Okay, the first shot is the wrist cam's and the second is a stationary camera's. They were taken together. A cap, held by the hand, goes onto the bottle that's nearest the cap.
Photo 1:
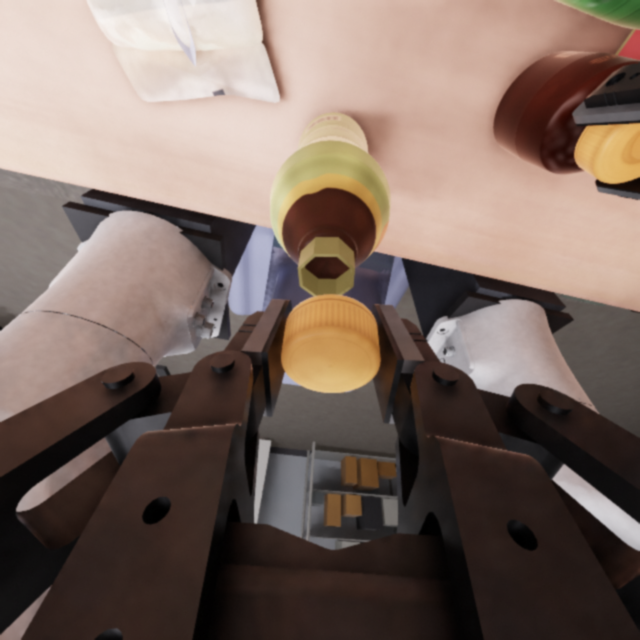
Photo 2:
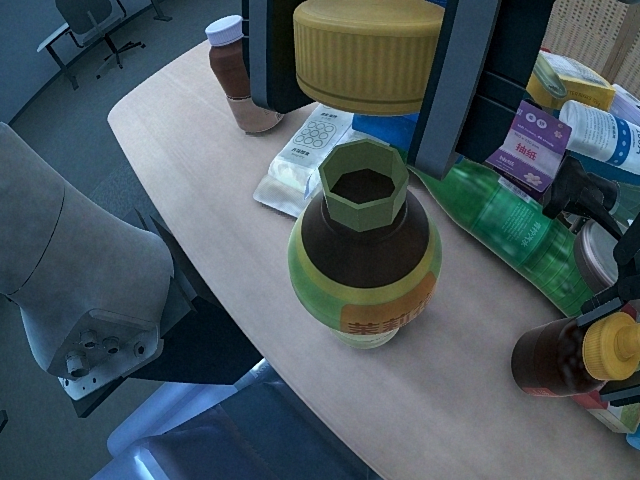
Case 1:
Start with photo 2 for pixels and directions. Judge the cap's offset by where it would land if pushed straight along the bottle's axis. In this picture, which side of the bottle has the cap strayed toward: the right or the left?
It has strayed toward the right.

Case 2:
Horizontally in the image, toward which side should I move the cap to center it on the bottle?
The left.

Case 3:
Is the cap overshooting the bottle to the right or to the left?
right

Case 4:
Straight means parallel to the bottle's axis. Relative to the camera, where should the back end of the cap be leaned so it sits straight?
Toward the camera

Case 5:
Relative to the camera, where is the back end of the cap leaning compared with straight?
Away from the camera

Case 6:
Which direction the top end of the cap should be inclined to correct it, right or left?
It should be inclined to the left.

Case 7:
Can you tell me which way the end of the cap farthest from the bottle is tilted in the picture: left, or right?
Right

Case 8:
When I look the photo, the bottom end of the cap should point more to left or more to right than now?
right
